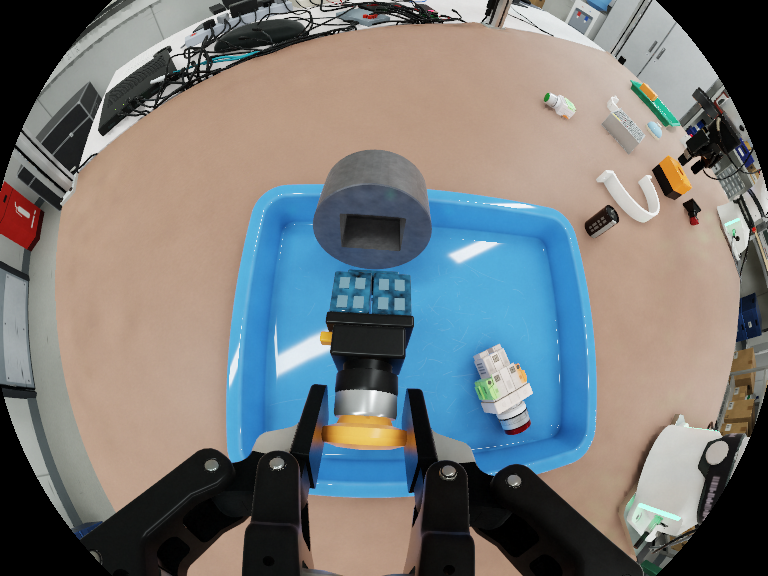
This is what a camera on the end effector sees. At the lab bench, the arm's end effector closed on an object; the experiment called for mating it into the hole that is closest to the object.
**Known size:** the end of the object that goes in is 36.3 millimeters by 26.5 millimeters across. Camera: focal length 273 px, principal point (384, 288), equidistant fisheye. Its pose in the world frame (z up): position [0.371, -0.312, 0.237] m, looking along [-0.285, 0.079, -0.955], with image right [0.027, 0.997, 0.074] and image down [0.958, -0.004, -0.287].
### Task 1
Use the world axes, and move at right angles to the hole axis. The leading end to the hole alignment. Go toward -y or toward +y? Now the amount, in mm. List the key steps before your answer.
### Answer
Move to the right ≈ -2.9 mm, along [0.08, 1.00, 0.00]
Move further from the camera ≈ 11.0 mm, along [0.29, -0.02, -0.96]
y: -2.9 × 1.0 + 11.0 × -0.02 = -3.1 mm
So: 3.1 mm -y

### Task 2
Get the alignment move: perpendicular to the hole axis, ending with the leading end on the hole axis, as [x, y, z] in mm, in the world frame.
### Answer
[3.0, -3.1, -10.6]

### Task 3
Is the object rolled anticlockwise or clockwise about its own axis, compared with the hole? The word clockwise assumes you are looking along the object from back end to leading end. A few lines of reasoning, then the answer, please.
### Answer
Across its leading end, its midline runs from (349, 278) to (397, 280)
Matched to the hole, that would run from (349, 277) to (397, 281)
So it's rolled about 2° anticlockwise
So: anticlockwise

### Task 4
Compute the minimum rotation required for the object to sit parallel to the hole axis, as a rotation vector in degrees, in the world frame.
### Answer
[0, -1, 0]

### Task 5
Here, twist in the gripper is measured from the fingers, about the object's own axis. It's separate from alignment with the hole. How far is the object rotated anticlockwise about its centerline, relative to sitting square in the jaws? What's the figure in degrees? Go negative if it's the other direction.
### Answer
+2

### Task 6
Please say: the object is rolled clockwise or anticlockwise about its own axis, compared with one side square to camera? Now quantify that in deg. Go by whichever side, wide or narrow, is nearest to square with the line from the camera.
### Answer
2° anticlockwise

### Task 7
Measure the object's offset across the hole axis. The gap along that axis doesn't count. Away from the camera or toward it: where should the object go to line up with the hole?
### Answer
Away from it

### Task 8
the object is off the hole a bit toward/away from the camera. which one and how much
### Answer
toward, 11.0 mm
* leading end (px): (373, 279)
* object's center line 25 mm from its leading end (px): (370, 324)
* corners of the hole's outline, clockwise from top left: (339, 213), (406, 218), (400, 251), (341, 247)
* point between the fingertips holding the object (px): (365, 403)
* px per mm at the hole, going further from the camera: 1.1
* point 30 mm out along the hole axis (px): (368, 270)
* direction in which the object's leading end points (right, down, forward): [0.03, -0.84, 0.55]
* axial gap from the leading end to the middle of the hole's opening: 43.7 mm
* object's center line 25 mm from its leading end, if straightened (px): (370, 324)
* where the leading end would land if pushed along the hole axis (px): (377, 220)
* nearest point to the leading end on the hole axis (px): (366, 291)
